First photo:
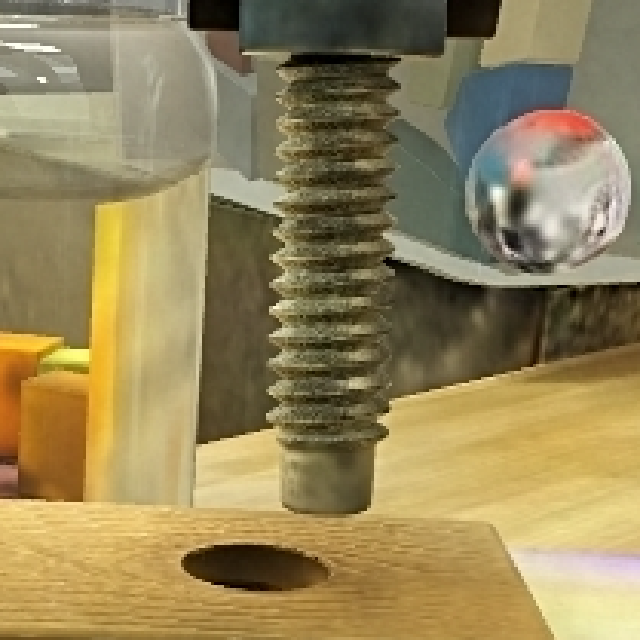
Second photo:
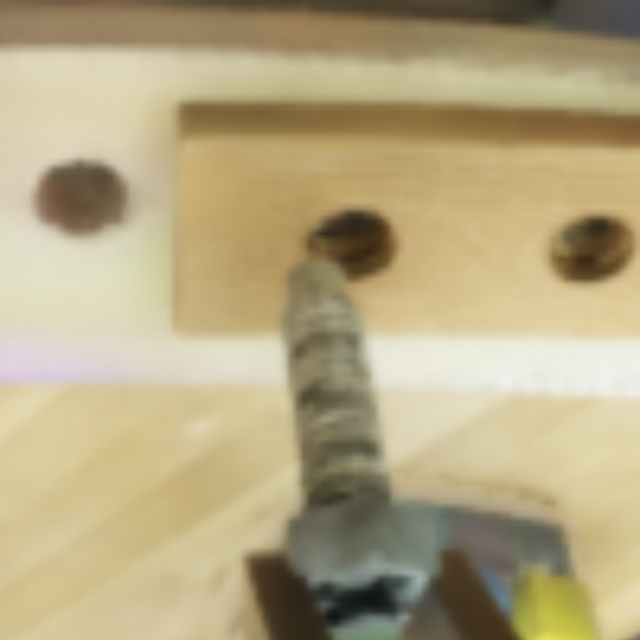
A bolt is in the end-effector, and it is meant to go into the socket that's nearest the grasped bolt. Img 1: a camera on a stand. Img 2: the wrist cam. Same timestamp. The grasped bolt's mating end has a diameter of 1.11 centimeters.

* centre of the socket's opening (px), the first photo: x=256, y=566
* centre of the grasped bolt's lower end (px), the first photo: x=325, y=510
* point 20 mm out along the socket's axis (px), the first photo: x=269, y=354
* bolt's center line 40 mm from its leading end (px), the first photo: x=339, y=74
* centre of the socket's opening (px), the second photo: x=351, y=247
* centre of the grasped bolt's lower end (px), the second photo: x=314, y=275
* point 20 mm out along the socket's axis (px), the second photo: x=370, y=350
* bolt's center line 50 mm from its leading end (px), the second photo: x=360, y=594
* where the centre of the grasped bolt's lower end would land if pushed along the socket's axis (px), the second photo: x=310, y=248
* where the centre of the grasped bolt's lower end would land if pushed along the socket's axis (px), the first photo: x=321, y=568
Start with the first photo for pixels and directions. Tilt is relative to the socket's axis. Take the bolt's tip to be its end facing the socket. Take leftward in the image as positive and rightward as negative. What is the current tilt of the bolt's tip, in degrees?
-1.7°
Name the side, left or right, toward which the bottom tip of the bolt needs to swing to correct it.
left
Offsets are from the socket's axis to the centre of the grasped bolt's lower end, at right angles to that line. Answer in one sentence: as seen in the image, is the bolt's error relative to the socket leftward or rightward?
Its error is rightward.
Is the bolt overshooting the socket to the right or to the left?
right
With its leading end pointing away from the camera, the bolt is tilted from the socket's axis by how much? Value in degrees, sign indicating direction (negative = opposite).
-5.0
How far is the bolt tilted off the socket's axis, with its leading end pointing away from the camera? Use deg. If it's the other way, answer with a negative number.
-5.0
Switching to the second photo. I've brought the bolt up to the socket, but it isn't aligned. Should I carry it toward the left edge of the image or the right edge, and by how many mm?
The right edge, 6.0 mm
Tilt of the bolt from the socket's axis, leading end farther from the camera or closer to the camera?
closer
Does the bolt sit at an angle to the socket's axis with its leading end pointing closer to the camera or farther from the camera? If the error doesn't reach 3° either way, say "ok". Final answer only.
closer
